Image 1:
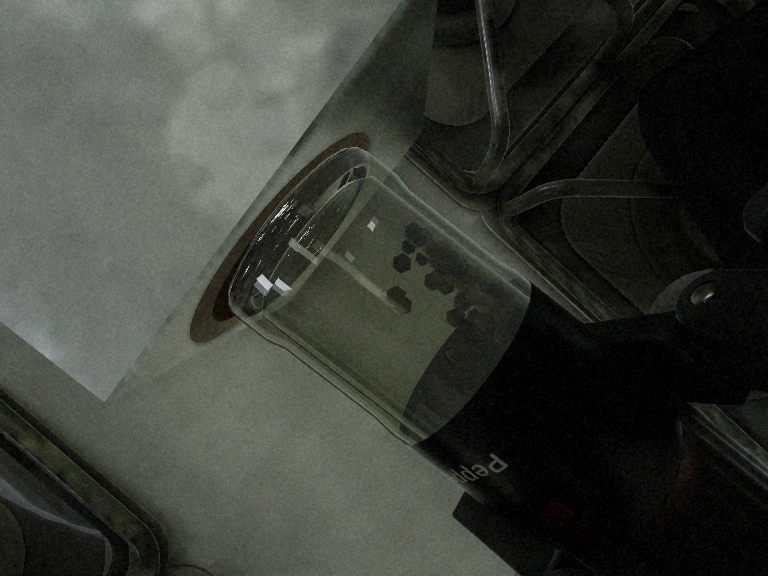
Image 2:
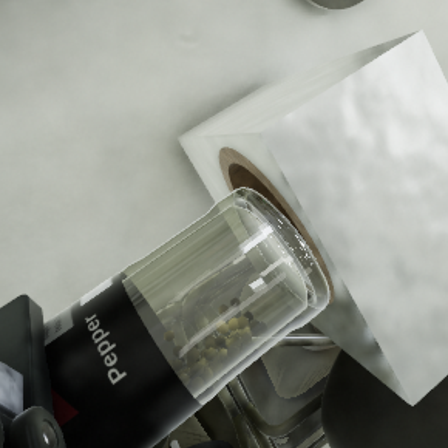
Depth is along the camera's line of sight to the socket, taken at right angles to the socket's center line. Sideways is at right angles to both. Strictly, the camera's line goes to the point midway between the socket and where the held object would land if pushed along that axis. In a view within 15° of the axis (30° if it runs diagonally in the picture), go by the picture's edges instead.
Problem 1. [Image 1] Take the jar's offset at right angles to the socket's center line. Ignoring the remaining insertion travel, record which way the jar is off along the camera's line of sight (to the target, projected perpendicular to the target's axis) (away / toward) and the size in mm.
Toward, 8 mm
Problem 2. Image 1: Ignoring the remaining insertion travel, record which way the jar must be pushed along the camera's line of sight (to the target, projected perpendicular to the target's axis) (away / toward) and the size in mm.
Away, 8 mm
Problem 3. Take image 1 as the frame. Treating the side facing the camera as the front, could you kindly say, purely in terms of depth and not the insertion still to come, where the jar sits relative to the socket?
In front of it
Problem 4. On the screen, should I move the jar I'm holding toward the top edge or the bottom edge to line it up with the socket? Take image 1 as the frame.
bottom
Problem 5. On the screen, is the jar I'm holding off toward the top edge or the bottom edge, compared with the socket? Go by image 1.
top
